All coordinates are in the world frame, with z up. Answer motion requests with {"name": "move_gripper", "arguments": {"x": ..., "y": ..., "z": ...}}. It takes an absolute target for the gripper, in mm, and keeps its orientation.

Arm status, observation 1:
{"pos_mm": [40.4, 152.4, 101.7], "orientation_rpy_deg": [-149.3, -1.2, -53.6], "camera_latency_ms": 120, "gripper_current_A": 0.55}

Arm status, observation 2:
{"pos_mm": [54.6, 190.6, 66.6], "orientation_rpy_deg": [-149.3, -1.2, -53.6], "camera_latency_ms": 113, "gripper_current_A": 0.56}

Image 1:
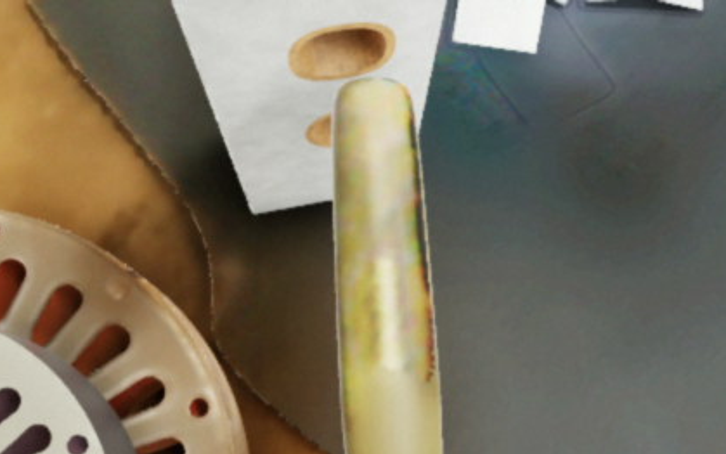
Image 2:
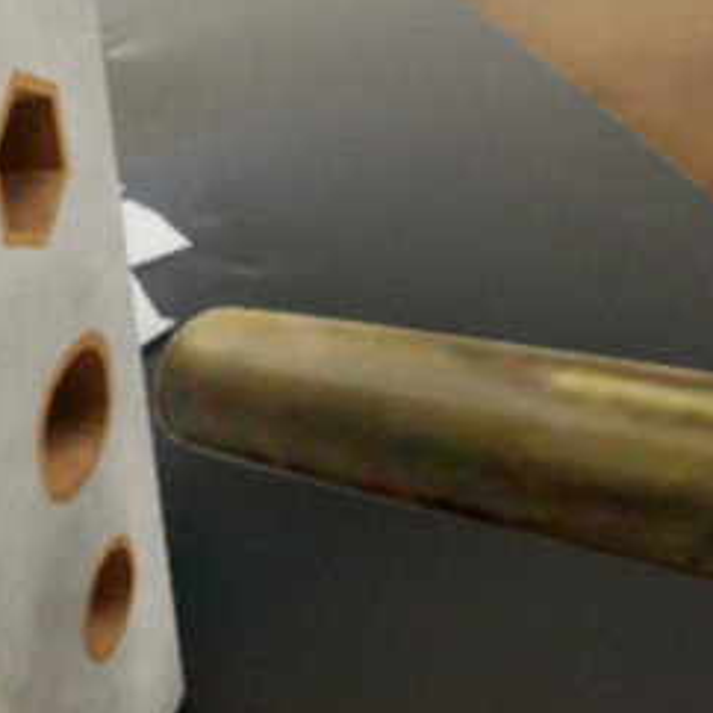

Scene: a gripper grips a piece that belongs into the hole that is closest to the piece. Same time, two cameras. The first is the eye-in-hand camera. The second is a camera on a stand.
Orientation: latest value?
[-149.3, -1.2, -53.6]
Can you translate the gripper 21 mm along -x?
{"name": "move_gripper", "arguments": {"x": 33.6, "y": 190.6, "z": 66.6}}
